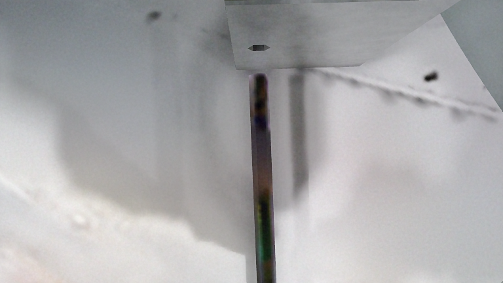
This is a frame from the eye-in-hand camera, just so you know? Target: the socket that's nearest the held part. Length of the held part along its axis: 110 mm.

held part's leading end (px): (258, 75)
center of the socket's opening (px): (258, 48)
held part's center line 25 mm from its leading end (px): (261, 165)
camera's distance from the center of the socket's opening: 8.8 cm
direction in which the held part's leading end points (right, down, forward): [-0.04, -1.00, 0.00]
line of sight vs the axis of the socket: 74.1°
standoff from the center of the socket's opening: 6 mm
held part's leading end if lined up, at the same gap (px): (259, 72)
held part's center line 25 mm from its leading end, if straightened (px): (261, 165)
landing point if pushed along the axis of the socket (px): (257, 51)
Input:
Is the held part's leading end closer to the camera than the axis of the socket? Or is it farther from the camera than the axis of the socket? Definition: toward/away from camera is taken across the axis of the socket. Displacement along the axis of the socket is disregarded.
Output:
farther
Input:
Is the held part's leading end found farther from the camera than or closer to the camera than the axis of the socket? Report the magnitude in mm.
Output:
3 mm farther
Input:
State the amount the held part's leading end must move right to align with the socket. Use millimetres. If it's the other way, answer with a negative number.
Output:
0
